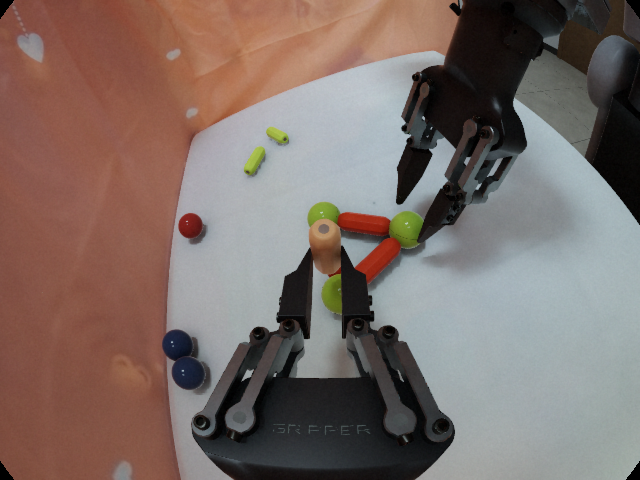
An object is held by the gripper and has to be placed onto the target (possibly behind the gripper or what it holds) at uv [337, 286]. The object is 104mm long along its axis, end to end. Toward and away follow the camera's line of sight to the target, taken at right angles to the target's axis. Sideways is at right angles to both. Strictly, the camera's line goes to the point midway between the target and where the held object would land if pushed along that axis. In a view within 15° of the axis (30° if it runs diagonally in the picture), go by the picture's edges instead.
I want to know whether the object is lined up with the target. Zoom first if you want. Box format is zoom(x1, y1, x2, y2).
zoom(280, 220, 380, 320)
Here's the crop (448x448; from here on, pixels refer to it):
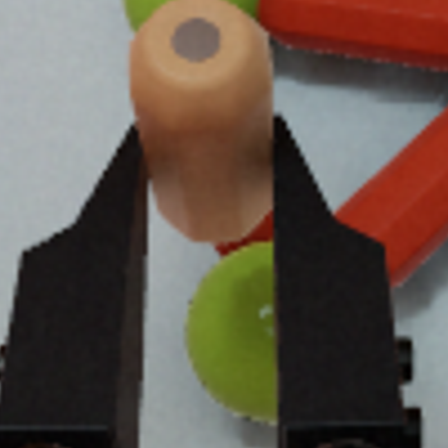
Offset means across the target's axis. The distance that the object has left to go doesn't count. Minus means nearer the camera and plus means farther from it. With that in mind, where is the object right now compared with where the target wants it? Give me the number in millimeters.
+8 mm
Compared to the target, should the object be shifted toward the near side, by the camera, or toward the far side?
Toward the near side, 8 mm.
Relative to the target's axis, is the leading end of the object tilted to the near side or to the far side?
far side
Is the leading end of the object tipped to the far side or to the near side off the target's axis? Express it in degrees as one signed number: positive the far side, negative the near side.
+9.7
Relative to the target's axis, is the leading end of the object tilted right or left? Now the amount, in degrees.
8.1 degrees left
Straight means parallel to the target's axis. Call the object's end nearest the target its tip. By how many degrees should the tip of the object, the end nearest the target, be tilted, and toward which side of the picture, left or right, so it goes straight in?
8.1° to the right
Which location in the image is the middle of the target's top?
(256, 298)
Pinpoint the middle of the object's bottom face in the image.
(223, 261)
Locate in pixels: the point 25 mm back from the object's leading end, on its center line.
(216, 207)
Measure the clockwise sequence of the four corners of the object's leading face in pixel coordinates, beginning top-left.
(218, 185), (305, 255), (227, 340), (140, 266)
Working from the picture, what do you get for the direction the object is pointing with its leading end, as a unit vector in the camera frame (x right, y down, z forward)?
[0.08, 0.47, 0.88]
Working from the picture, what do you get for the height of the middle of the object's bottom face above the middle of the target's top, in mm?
3
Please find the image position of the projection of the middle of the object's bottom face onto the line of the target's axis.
(252, 291)
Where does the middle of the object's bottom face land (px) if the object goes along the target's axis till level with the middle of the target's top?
(227, 268)
